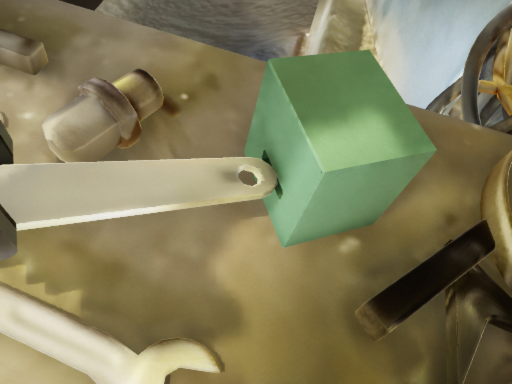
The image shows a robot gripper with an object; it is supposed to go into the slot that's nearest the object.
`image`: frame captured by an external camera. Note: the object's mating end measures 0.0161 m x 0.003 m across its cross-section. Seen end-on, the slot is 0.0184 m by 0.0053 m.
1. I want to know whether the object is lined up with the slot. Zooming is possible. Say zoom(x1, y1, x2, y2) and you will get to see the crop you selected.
zoom(50, 80, 300, 330)
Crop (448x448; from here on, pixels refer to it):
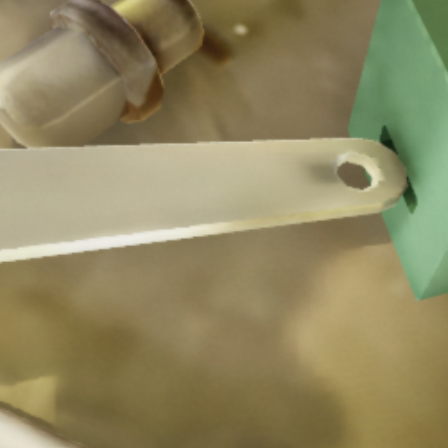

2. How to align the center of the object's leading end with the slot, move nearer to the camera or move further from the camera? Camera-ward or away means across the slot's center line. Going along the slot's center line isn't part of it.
further

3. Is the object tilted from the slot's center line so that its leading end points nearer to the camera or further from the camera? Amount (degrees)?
6.1 degrees further

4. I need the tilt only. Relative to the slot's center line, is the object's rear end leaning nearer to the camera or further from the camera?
nearer

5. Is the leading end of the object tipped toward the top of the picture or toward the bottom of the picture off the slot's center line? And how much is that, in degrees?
5.5 degrees down

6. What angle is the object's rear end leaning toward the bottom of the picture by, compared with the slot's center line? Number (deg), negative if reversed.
-5.5
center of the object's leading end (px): (404, 171)
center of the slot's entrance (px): (397, 168)
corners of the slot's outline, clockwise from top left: (384, 122), (418, 201), (411, 216), (378, 139)
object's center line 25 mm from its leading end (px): (273, 182)
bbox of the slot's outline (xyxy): [378, 122, 418, 216]
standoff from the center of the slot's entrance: 1 mm
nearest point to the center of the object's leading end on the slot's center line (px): (392, 169)
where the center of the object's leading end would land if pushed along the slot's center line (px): (409, 170)
